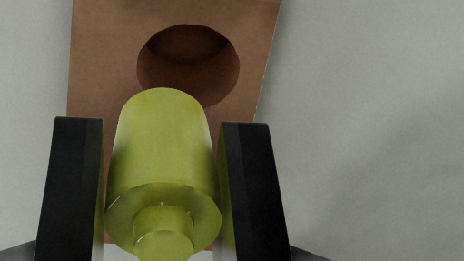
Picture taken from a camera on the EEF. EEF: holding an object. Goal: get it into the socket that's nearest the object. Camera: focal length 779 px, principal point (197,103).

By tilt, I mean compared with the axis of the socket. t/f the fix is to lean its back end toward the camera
true
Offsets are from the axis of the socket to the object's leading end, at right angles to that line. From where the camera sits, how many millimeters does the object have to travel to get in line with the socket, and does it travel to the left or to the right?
5 mm, to the right
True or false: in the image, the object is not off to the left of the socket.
False
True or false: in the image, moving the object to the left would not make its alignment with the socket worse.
False
